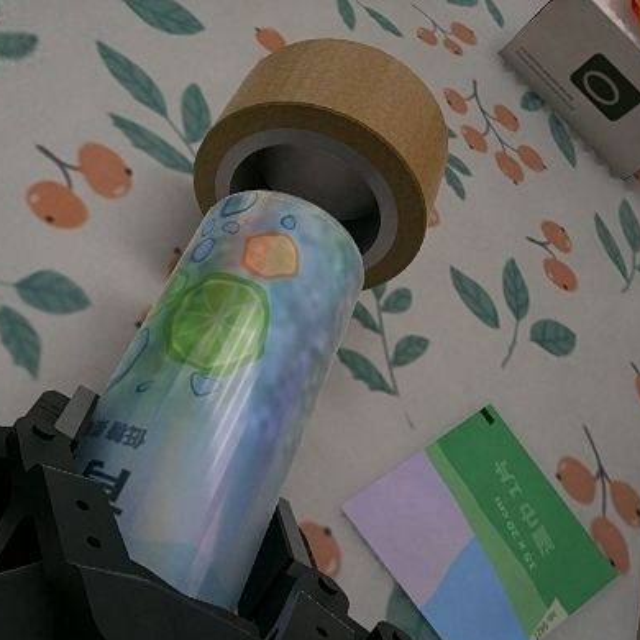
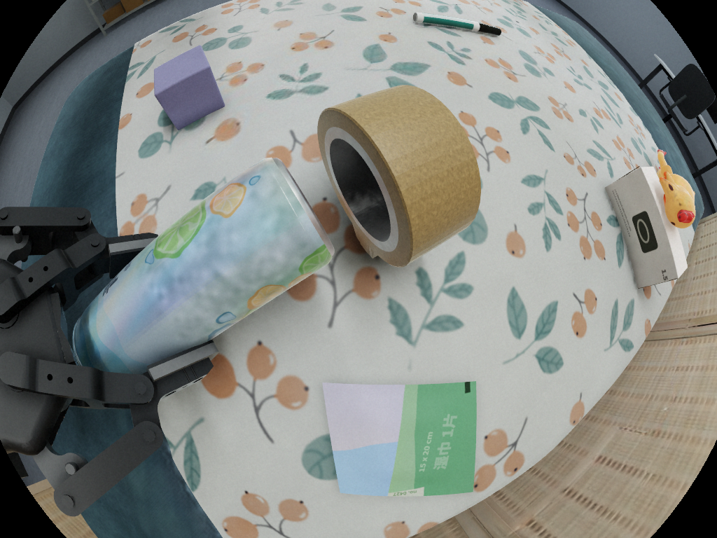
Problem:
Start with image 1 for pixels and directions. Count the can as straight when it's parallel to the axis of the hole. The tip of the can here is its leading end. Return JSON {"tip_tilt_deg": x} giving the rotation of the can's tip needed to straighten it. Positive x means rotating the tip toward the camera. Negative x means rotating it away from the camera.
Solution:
{"tip_tilt_deg": -6.4}

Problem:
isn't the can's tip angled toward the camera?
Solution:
yes

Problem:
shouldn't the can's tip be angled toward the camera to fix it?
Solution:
no

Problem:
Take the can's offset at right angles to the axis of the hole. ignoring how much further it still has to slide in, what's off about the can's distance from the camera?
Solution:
it's too close

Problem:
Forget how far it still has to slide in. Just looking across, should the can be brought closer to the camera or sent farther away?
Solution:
farther away
